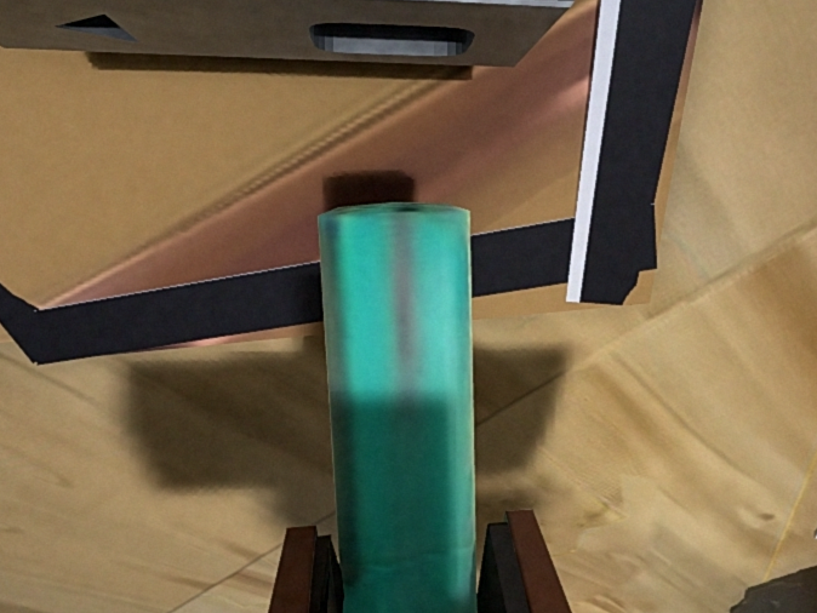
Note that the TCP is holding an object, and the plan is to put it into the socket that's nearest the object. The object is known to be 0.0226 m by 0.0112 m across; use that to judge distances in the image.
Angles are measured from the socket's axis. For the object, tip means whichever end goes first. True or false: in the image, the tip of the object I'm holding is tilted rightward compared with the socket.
False
